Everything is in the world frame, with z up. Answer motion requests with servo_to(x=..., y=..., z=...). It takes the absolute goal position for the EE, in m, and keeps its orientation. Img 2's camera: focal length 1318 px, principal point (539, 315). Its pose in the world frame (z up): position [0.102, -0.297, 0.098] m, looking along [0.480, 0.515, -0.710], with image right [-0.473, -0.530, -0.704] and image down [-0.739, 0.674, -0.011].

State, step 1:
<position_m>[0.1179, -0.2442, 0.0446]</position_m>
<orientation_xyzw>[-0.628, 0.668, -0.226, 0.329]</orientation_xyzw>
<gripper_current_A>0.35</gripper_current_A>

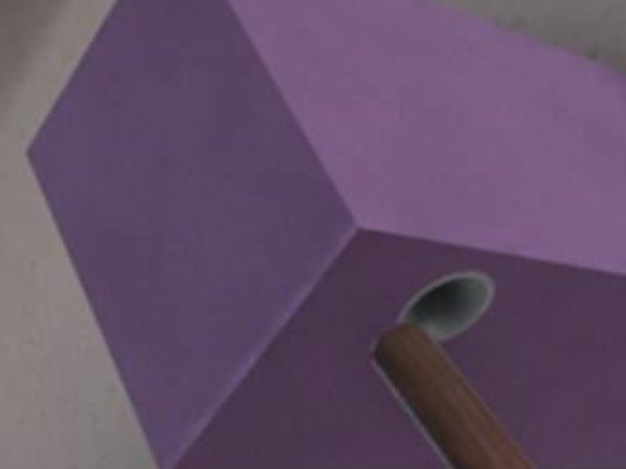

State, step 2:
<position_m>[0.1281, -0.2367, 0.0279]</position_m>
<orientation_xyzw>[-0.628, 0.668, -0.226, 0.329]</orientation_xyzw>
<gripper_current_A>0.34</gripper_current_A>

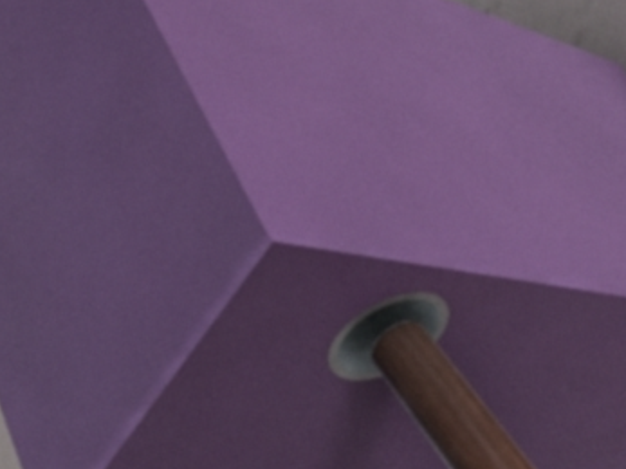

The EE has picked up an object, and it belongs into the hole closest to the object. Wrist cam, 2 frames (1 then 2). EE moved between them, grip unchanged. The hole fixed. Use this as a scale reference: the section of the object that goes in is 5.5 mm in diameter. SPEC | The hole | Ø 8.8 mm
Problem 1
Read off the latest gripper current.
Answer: 0.34 A

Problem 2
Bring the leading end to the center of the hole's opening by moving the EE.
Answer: servo_to(x=0.1286, y=-0.2360, z=0.0274)

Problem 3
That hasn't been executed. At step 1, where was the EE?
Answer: [0.1179, -0.2442, 0.0446]
